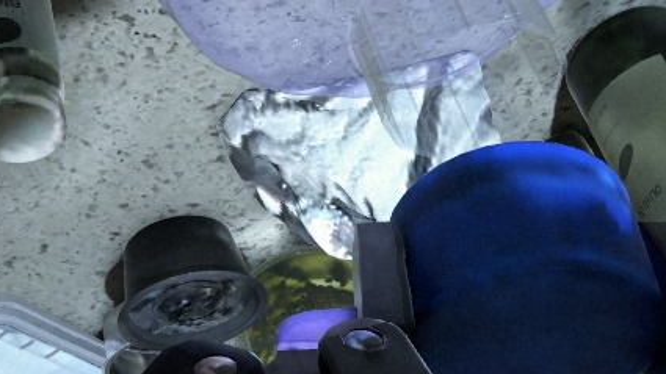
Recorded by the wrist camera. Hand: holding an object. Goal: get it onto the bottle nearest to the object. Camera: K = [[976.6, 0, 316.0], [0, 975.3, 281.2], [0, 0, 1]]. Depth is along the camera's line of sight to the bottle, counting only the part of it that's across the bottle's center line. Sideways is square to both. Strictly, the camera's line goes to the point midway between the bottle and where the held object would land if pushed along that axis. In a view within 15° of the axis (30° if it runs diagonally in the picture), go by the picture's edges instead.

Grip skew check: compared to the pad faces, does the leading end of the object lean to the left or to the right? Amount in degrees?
2 deg left
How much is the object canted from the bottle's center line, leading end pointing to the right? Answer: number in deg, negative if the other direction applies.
9
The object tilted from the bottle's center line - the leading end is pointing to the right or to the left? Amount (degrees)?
9 deg right
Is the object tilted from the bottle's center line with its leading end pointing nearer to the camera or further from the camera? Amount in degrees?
11 deg further
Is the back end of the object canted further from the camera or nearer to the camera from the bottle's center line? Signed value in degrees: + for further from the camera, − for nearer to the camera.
-11
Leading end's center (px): x=504, y=226
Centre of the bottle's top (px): x=474, y=95
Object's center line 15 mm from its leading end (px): x=519, y=294
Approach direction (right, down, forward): [-0.25, -0.82, 0.51]
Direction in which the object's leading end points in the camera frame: [-0.04, -0.78, 0.63]
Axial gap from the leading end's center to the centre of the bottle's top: 29 mm
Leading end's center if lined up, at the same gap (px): x=531, y=215
